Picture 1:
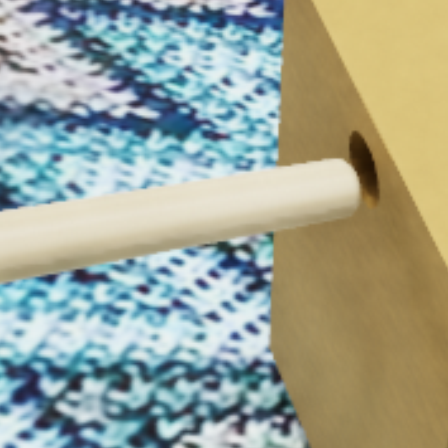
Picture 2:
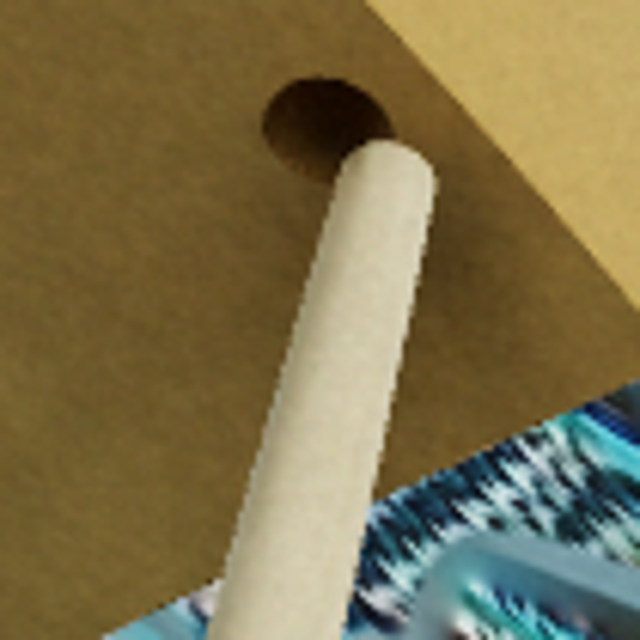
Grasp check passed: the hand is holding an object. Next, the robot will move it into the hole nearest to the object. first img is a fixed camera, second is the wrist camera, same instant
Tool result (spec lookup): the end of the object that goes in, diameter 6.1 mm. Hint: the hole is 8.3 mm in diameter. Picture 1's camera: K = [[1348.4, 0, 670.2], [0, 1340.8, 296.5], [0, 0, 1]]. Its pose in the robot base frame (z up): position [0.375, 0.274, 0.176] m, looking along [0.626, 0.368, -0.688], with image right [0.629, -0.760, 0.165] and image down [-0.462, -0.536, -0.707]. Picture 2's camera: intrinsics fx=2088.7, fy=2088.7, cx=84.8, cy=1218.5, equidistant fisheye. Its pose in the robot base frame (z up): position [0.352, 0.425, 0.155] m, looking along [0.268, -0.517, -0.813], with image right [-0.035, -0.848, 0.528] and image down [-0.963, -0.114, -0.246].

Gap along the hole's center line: 3 mm
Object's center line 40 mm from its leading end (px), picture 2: [286, 585]
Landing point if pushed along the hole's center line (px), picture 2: [395, 152]
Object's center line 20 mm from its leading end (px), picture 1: [149, 221]
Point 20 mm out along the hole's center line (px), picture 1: [168, 212]
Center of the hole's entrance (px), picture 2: [327, 131]
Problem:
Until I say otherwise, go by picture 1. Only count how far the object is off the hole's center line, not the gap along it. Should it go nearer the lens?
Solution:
No
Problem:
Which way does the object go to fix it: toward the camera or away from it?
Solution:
Away from the camera, 4 mm.
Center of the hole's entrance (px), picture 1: [363, 170]
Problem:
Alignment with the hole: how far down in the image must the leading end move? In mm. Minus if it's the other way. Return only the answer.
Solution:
-1
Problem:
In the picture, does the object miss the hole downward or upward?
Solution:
It misses downward in the picture.
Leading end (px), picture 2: [389, 174]
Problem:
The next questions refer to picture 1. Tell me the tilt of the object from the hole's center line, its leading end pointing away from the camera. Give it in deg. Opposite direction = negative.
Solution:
2
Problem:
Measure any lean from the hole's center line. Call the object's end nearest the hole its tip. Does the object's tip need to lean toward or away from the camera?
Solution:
It needs to lean toward the camera.
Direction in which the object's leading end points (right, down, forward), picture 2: [0.23, -0.85, 0.47]
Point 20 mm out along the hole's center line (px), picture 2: [264, 312]
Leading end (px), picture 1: [353, 185]
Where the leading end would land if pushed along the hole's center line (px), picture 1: [379, 180]
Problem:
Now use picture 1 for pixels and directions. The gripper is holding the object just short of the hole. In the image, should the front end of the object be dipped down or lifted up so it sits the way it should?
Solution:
up
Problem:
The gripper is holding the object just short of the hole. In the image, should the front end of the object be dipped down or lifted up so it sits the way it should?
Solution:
up
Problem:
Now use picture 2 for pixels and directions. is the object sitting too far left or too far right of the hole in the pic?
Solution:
too far right
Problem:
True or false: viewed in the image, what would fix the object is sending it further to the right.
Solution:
False
